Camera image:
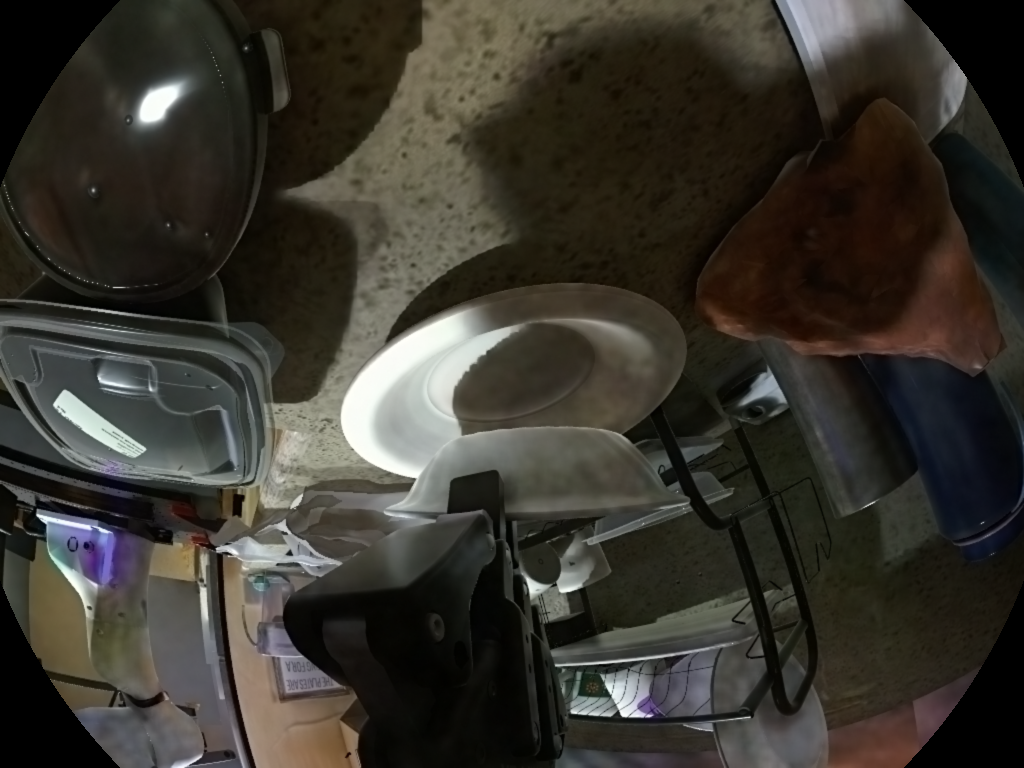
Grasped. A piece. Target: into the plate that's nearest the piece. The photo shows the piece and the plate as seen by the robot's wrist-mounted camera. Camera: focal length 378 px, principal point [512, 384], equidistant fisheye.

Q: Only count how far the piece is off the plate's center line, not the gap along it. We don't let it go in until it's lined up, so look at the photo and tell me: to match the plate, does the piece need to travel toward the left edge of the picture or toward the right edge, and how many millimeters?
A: Toward the left edge, 3 mm

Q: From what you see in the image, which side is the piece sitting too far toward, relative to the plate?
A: The right

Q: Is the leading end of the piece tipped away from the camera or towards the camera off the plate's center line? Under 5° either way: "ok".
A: Towards

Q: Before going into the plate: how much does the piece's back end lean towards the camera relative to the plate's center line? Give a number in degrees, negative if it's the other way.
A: -12

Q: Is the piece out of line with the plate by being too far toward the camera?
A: Yes

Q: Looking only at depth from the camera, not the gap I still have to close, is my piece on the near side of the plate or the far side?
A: It's on the near side.

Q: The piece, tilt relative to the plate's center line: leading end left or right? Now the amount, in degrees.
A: 13° right
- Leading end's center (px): [535, 442]
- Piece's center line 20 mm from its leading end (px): [536, 474]
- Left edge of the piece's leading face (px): [450, 445]
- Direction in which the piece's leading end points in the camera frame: [-0.02, -0.95, 0.31]
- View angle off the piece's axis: 81°
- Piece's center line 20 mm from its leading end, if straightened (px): [543, 472]
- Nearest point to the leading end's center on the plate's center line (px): [530, 445]
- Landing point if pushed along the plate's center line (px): [528, 420]
